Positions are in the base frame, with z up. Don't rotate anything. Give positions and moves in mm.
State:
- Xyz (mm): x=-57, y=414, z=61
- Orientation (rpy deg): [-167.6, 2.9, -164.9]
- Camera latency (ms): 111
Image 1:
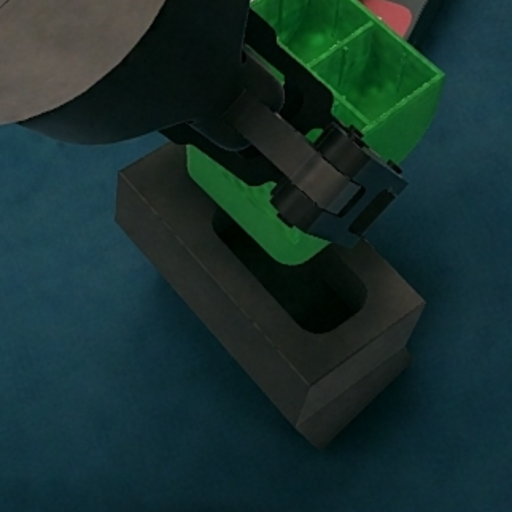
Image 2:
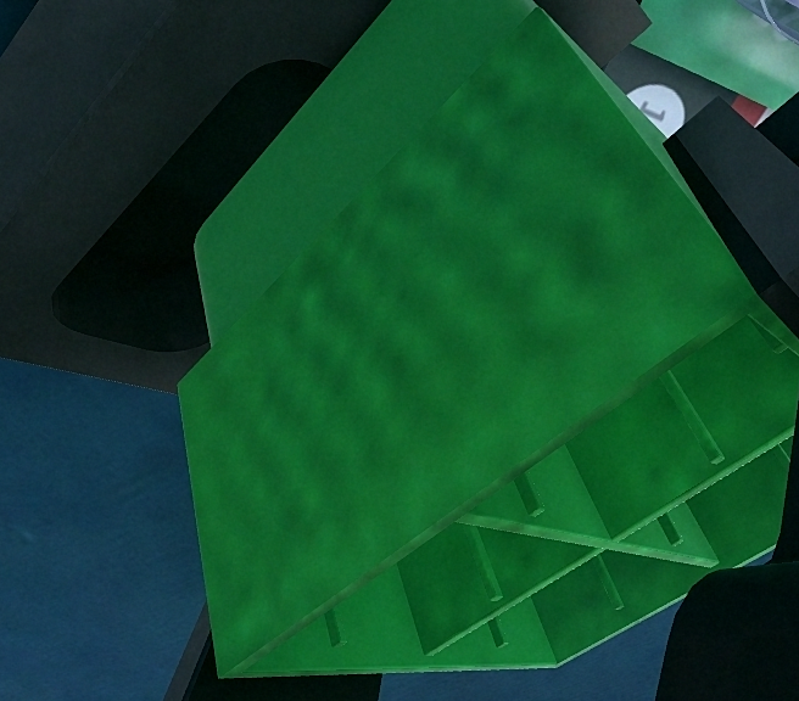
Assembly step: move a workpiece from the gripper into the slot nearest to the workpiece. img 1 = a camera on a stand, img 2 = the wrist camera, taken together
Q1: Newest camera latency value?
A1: 111 ms
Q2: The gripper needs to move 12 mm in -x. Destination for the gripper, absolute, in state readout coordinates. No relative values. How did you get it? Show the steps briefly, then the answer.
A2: Now at x=-57, y=414, z=61
Move by x=-12, y=0, z=0
x: -57 - 12 = -69
y: 414 + 0 = 414
z: 61 + 0 = 61
=> x=-69, y=414, z=61
